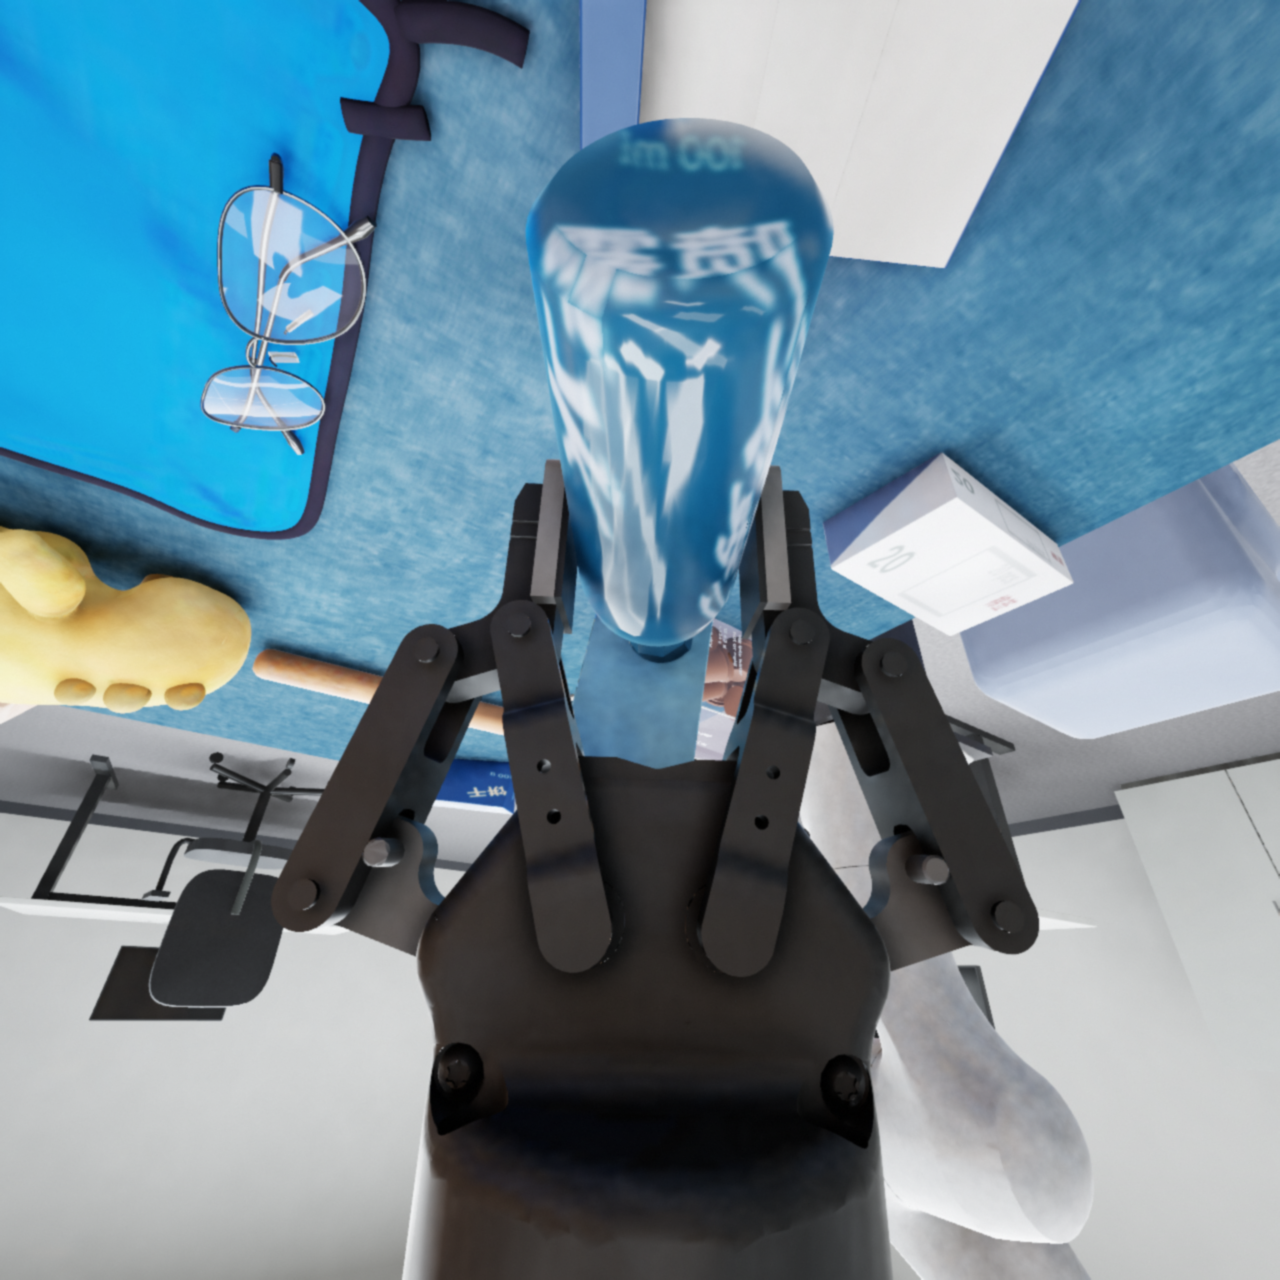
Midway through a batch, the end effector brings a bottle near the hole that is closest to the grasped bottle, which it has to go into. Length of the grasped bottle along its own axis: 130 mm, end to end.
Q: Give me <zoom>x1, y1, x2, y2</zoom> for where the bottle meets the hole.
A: <zoom>530, 350, 870, 690</zoom>
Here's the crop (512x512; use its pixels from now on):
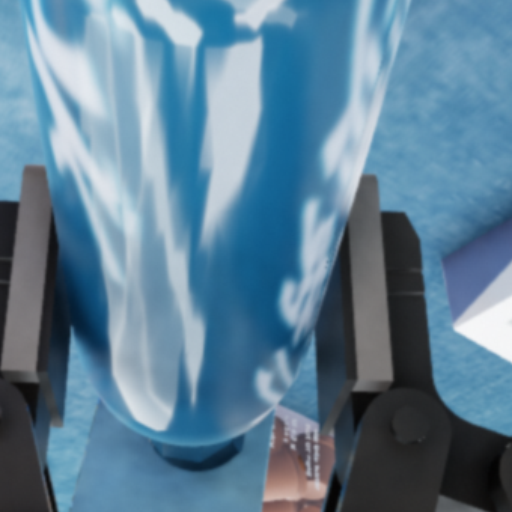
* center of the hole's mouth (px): [197, 426]
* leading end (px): [189, 418]
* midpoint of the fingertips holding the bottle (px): [196, 227]
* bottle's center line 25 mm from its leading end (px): [192, 363]
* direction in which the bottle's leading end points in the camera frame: [0.00, 0.41, 0.91]
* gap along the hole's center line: 3.8 mm
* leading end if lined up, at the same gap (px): [198, 417]
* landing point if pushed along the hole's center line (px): [188, 427]
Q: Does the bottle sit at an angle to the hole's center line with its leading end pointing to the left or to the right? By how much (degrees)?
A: 1 deg left
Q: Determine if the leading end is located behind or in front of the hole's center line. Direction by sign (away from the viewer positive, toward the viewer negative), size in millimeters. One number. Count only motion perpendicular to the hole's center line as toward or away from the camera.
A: -0.3
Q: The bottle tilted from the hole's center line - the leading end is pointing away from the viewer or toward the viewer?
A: away
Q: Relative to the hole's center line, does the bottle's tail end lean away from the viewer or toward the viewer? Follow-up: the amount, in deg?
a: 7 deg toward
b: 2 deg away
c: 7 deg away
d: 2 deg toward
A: a
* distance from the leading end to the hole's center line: 2.0 mm
